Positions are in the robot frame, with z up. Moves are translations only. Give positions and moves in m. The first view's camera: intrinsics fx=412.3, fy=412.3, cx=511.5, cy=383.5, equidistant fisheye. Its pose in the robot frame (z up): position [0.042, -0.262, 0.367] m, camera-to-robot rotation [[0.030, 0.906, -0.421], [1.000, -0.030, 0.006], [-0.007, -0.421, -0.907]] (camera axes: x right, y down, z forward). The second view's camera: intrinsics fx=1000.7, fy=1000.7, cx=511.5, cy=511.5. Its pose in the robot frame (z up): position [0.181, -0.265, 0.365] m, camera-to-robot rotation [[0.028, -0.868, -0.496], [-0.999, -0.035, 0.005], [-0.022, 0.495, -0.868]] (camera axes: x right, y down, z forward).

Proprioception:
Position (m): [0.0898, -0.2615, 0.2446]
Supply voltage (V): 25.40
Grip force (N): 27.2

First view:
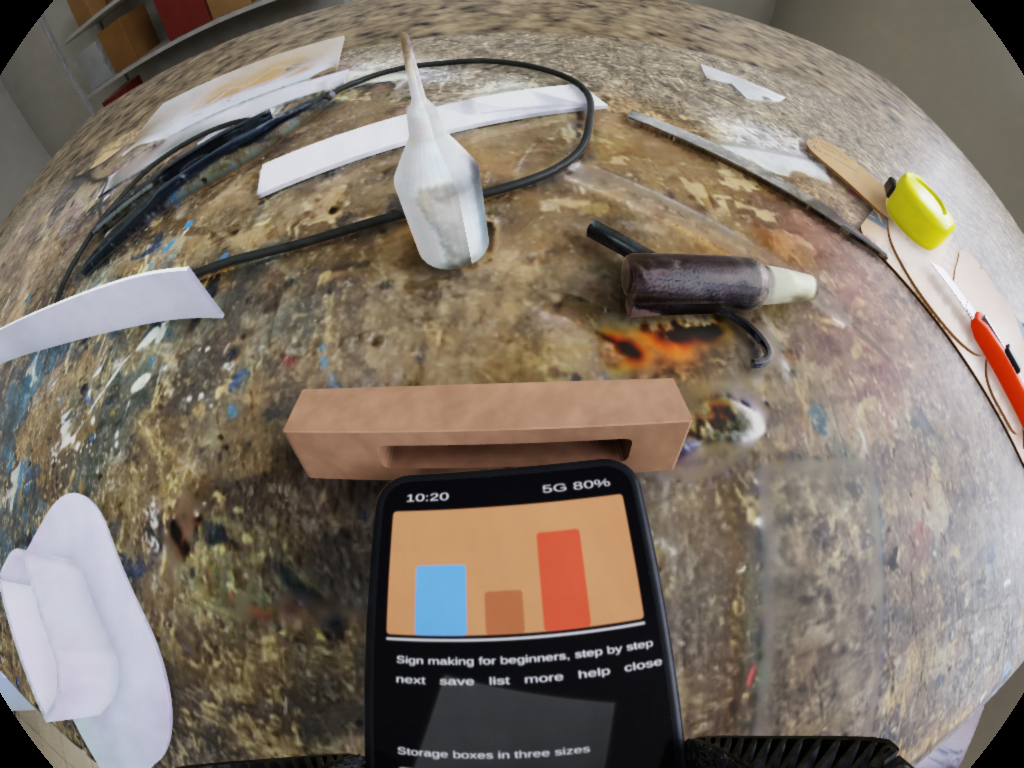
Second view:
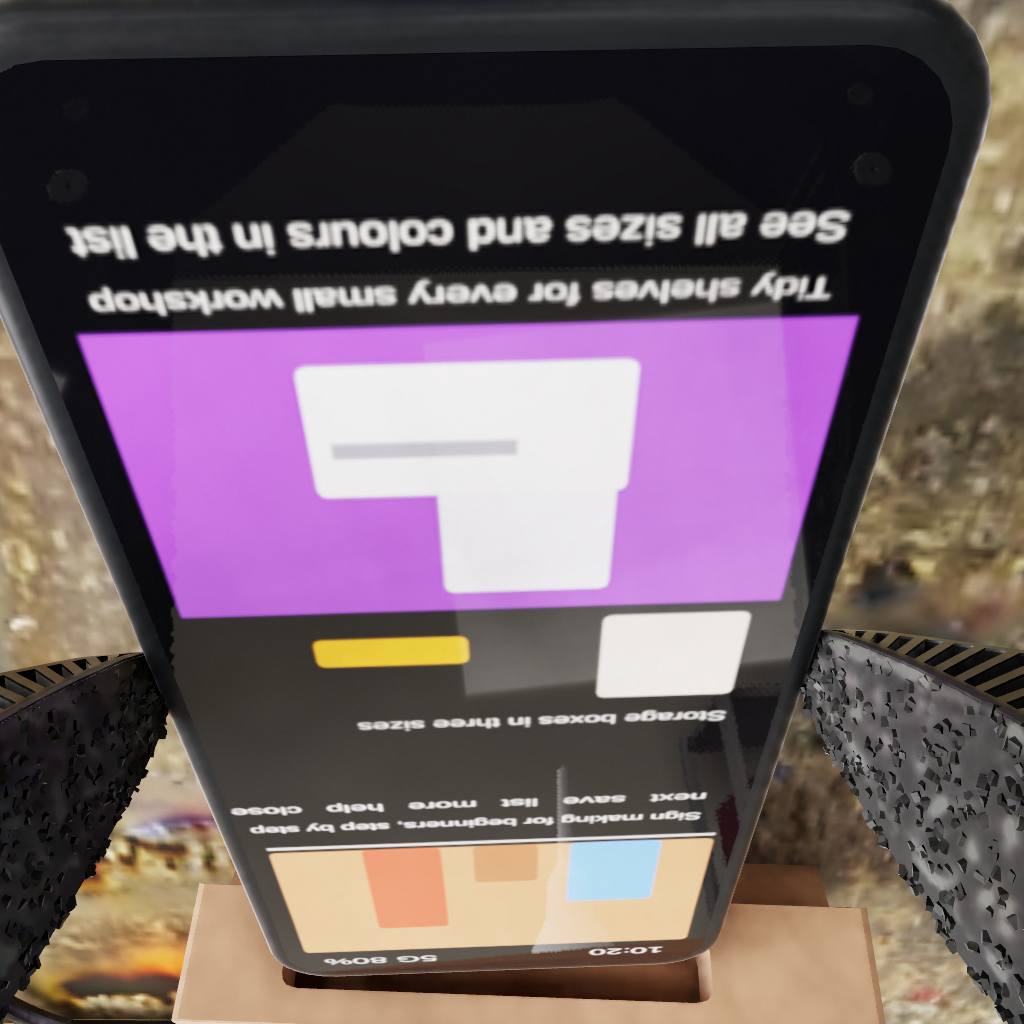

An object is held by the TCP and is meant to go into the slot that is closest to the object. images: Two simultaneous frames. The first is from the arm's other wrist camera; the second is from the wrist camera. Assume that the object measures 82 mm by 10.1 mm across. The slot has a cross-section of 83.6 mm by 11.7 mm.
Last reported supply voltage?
25.40 V
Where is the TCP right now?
[0.0898, -0.2615, 0.2446]
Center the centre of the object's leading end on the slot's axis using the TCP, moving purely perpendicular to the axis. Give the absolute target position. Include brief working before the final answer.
Now at [0.0898, -0.2615, 0.2446]
Move by [-0.0007, -0.0003, 0.0014]
x: 0.0898 - 0.0007 = 0.0891
y: -0.2615 - 0.0003 = -0.2618
z: 0.2446 + 0.0014 = 0.2460
=> [0.0891, -0.2618, 0.2460]
